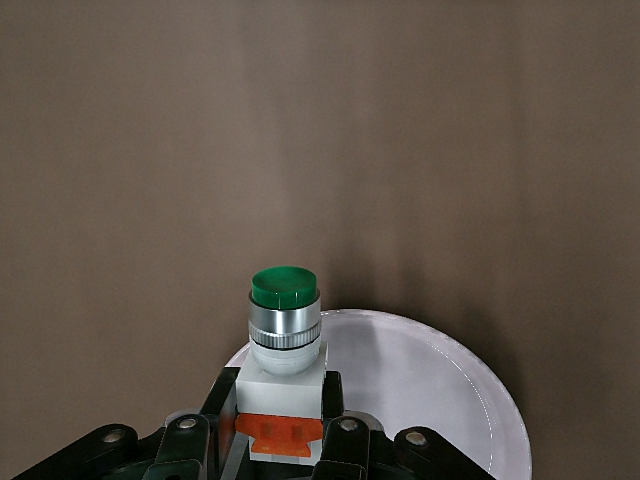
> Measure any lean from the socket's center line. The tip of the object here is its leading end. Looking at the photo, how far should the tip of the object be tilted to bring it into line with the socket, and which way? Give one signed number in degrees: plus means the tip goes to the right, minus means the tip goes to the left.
7.3°

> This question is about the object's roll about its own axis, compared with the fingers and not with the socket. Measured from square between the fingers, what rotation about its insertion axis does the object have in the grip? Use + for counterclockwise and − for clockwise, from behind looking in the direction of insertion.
-5.6°

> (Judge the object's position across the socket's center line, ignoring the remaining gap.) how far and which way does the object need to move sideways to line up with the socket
4.1 mm left

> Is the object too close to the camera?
Yes.

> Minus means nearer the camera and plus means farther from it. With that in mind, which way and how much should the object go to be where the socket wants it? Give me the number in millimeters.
+14.7 mm

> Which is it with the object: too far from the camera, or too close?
Too close to the camera, 14.7 mm.

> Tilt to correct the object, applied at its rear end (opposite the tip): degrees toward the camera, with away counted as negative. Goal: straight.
-11.4°

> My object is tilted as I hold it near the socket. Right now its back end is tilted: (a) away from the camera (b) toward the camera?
b

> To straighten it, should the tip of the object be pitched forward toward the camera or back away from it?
The tip should be pitched forward toward the camera.

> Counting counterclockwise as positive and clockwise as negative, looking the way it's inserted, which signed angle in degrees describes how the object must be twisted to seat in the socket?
3.1°
